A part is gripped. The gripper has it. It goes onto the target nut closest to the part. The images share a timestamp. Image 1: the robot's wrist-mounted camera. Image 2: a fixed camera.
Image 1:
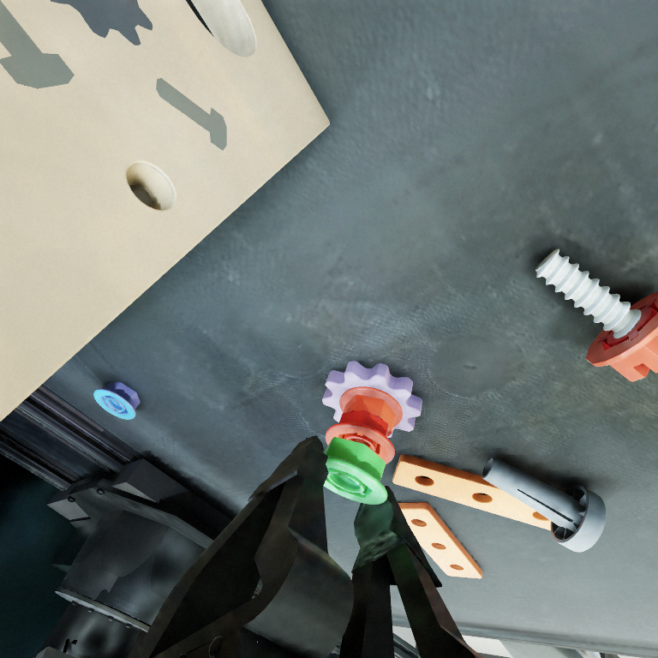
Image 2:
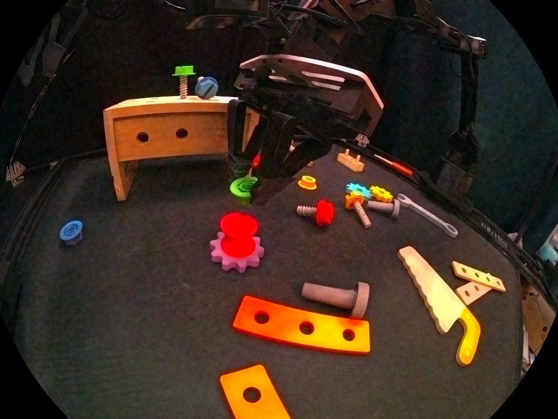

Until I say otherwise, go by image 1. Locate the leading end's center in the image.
(355, 454)

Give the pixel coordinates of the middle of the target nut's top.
(358, 447)

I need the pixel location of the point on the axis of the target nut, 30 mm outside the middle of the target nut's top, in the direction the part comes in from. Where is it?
(342, 507)

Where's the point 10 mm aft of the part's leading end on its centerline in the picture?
(347, 477)

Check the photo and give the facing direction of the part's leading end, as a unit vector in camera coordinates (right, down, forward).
[0.39, -0.69, 0.61]

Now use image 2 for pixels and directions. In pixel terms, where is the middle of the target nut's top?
(239, 223)

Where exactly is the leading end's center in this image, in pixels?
(249, 196)

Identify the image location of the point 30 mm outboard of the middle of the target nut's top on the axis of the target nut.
(241, 195)

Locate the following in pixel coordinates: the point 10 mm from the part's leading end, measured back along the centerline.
(248, 188)

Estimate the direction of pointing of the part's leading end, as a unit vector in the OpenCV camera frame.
[-0.05, 0.78, 0.63]

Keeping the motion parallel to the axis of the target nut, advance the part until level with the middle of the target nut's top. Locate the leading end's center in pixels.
(247, 211)

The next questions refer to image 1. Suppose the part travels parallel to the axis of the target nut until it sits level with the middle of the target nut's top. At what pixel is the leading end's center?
(364, 422)

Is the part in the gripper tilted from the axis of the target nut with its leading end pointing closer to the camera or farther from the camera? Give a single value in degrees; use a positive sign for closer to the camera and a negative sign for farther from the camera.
7.1

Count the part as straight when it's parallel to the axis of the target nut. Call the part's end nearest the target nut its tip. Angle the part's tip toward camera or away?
away

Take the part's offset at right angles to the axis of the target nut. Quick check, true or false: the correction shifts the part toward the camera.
False

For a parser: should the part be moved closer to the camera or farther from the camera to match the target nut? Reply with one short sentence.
It should be moved farther from the camera.

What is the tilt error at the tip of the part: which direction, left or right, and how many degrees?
Right, 5.7°
